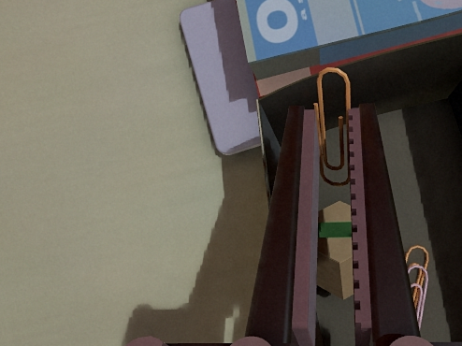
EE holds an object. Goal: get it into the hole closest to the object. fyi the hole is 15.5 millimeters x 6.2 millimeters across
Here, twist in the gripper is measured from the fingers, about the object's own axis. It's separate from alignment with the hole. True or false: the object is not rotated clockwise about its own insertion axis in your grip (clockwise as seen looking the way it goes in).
False
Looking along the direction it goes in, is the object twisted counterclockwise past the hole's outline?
No.
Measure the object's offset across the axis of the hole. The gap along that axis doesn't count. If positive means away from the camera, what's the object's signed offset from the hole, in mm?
+3.2 mm
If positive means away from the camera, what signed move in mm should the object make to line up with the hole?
-3.2 mm
